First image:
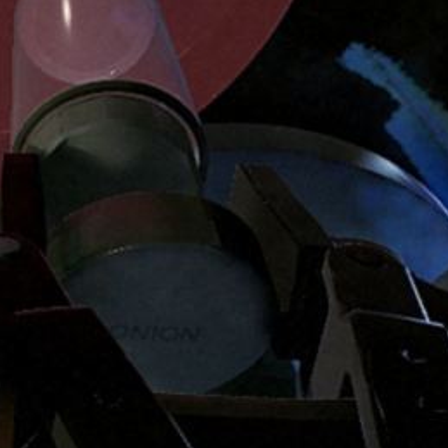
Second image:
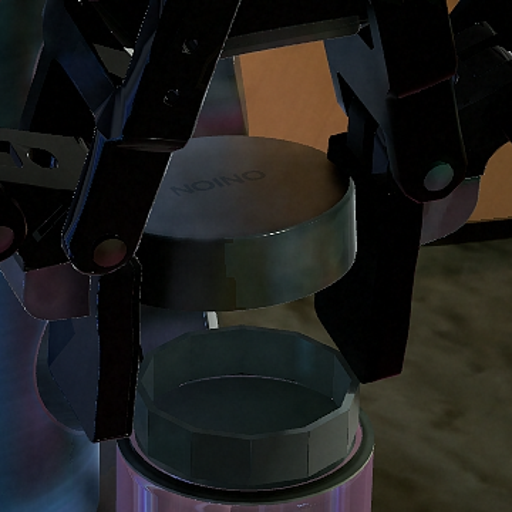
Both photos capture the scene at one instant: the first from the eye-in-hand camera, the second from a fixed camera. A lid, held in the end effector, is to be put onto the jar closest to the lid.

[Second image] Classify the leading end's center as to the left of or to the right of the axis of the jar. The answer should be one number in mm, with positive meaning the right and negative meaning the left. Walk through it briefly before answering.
Leading end at (222, 256), jar at (246, 380)
Gap along the axis ≈ 23.1 mm
Pushed straight on, it lands at (220, 379)
Its miss has a component of 26.1 px to the left
Scale that way ≈ 6.05 px/mm
Offset = 26.1 / 6.05 = 4.3 mm
Answer: -4.3
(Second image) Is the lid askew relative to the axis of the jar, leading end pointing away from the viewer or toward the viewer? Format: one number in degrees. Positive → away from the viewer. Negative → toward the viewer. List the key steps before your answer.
If it were straight, the lid would be seen about 62° from end-on
It's seen about 66° from end-on
Its rear end leans 66 - 62 = 4° away from the viewer, so its leading end points toward the viewer
Answer: -4
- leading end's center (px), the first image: (143, 277)
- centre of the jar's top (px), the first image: (112, 195)
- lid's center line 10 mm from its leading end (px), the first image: (150, 319)
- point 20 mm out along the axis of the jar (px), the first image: (121, 257)
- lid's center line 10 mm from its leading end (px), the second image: (220, 199)
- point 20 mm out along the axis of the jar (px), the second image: (249, 274)
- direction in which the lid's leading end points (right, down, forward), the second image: [0.04, 0.91, 0.41]
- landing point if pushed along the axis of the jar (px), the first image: (129, 203)
